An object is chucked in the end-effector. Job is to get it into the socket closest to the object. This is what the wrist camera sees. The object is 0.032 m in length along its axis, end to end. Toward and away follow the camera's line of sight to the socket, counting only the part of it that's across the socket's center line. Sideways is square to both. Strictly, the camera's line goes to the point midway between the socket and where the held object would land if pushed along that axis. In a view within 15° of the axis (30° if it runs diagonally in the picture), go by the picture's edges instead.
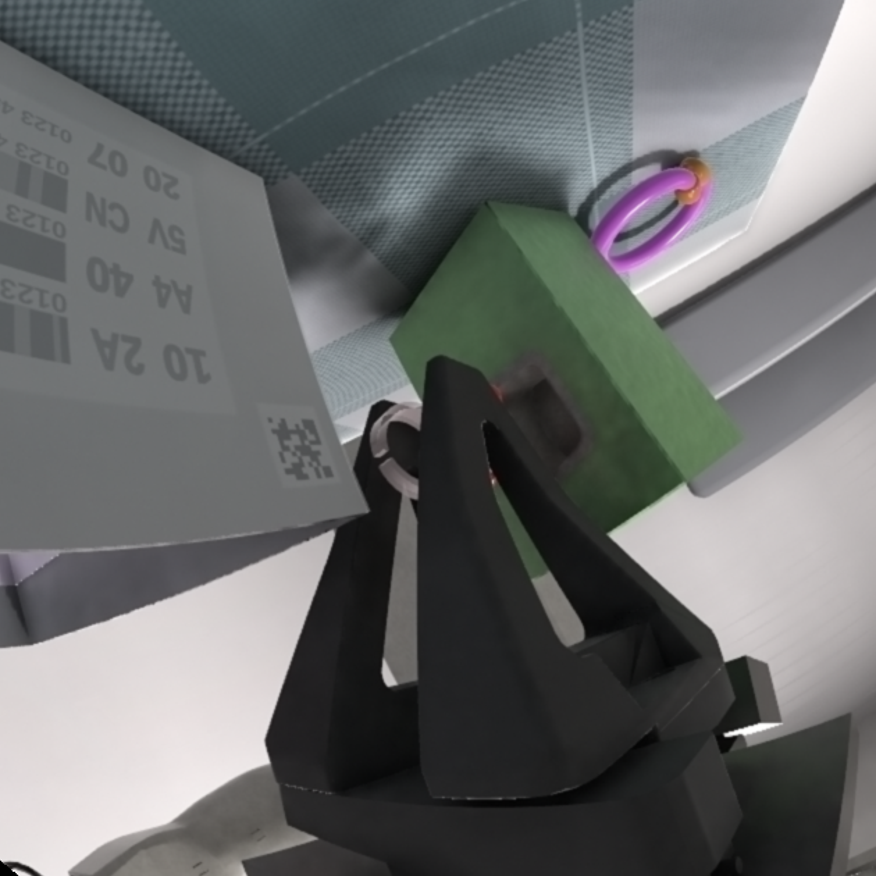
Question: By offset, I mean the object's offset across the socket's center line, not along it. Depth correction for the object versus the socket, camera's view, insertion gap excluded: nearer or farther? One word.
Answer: nearer
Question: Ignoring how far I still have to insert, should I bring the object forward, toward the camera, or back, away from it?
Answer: I should bring it forward.
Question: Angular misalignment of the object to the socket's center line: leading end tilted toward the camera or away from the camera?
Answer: Away
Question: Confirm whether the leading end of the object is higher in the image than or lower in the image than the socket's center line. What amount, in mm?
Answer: Higher, 0.7 mm
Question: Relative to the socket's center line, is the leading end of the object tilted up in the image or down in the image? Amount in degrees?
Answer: Down, 2 degrees
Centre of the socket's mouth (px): [528, 426]
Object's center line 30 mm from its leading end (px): [389, 456]
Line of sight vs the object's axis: 40 degrees
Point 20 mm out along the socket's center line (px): [469, 443]
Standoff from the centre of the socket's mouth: 12.6 mm
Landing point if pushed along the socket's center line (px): [522, 425]
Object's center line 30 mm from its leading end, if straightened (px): [378, 463]
